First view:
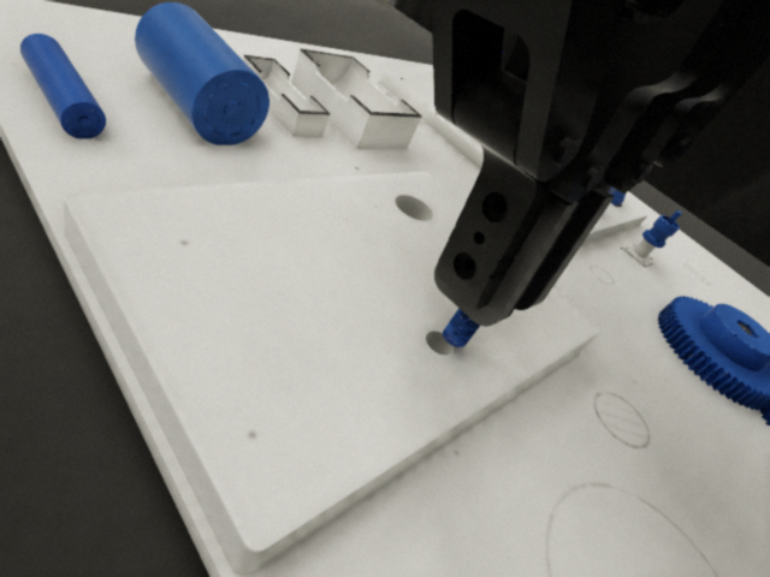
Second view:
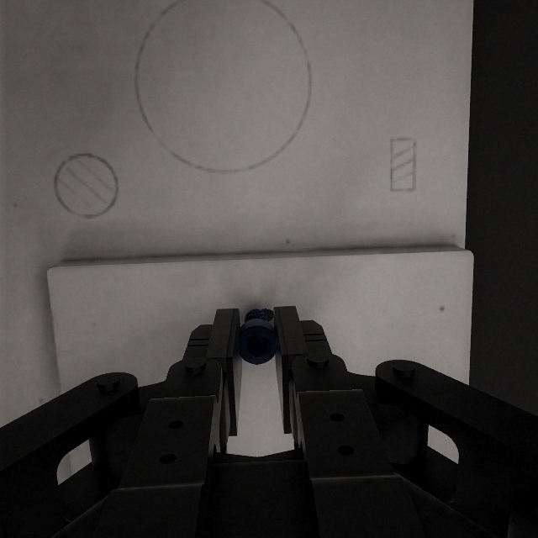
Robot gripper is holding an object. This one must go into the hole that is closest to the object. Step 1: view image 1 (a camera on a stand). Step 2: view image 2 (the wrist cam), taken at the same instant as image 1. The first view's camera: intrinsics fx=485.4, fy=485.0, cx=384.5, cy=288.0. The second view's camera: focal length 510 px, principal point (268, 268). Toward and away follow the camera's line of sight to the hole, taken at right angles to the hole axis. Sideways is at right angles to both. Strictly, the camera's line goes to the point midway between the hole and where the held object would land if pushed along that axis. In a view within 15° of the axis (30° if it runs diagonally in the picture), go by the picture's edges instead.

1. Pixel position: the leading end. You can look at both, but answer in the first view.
(454, 337)
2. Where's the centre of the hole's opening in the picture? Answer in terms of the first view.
(440, 342)
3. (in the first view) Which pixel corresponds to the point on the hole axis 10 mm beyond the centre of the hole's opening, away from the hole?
(455, 320)
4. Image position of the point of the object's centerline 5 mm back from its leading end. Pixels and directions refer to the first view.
(462, 327)
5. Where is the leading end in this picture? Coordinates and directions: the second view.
(255, 319)
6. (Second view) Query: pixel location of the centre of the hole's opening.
(265, 321)
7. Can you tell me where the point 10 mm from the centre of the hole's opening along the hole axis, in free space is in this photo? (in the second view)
(266, 329)
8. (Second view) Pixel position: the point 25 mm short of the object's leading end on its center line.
(257, 342)
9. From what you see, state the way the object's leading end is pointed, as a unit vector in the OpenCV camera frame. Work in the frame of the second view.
[-0.04, -0.18, 0.98]
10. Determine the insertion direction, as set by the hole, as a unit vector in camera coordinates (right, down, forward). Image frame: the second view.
[-0.03, -0.18, 0.98]
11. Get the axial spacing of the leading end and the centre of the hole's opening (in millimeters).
3 mm
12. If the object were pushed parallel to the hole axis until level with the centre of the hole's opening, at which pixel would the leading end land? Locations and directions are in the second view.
(255, 317)
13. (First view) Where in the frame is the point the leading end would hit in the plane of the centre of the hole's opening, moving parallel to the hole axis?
(450, 343)
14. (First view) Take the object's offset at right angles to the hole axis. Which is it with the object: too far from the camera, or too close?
Too far from the camera, 3 mm.
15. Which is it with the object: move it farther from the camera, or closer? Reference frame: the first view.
Move it closer to the camera, 3 mm.
